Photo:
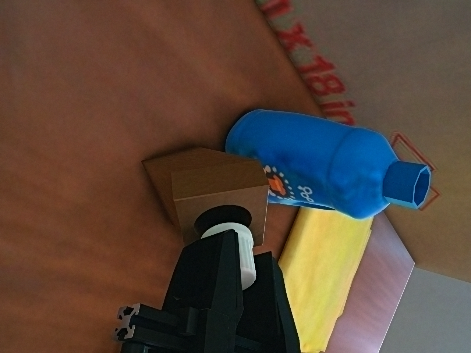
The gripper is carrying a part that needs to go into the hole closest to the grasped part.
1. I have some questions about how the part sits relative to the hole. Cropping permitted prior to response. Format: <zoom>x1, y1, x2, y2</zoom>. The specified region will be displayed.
<zoom>150, 160, 260, 270</zoom>
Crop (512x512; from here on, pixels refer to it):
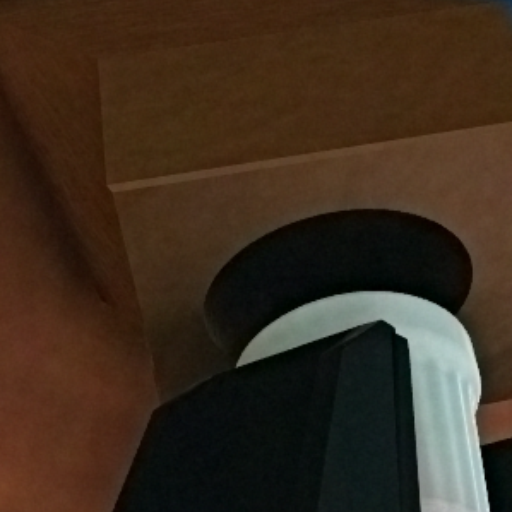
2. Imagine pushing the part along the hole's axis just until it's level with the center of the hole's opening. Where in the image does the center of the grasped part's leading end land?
[345, 330]
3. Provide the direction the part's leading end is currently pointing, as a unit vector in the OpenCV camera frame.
[-0.17, -0.65, 0.74]
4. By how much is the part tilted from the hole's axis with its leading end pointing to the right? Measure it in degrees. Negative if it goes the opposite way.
2
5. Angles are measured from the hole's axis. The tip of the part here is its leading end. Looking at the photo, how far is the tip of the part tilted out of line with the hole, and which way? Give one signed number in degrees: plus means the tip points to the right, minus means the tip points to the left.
2°
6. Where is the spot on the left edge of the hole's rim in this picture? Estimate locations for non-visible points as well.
[205, 328]
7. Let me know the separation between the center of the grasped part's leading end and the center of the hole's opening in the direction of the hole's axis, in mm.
5 mm
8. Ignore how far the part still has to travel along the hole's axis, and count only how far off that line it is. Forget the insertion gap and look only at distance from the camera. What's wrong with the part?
Too far from the camera.
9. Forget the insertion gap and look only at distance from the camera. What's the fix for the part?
Move it toward the camera.
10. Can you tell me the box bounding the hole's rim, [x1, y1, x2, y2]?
[204, 208, 472, 376]
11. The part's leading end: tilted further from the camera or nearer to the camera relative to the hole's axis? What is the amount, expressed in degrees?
Further, 4°
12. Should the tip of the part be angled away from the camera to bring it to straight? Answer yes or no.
no
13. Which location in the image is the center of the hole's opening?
[340, 298]
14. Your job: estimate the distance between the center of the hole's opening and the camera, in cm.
14.6 cm
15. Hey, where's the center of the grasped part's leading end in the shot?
[352, 366]
